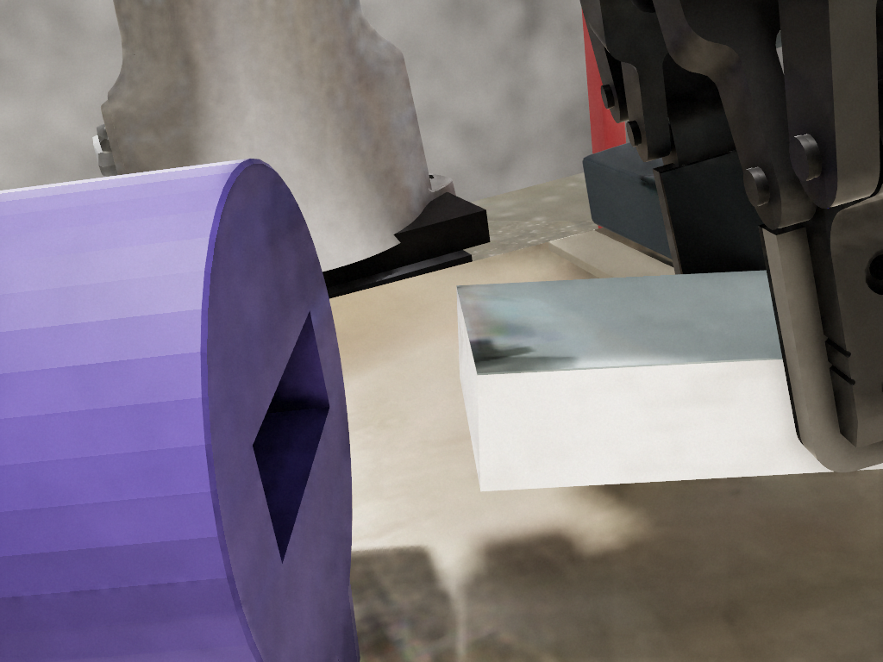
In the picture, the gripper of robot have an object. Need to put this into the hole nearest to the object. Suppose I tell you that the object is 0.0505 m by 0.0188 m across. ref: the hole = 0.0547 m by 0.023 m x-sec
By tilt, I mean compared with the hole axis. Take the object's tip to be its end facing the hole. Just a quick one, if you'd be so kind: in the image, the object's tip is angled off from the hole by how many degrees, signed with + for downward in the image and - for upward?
-2.9°
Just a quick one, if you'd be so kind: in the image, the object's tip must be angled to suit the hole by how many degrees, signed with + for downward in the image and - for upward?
+2.9°
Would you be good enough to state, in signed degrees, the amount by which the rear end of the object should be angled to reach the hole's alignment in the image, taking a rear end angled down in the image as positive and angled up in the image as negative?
-2.9°
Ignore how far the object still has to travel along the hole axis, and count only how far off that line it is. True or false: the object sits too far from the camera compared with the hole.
False
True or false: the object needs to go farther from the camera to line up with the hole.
True
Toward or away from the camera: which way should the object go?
Away from the camera
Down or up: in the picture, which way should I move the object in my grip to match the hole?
down
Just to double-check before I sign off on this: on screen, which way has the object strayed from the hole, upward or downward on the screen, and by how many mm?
Upward, 5.4 mm
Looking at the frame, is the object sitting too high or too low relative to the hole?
Too high
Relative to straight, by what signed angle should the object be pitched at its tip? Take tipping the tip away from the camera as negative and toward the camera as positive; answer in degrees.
-7.1°
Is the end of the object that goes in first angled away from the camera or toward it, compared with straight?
toward
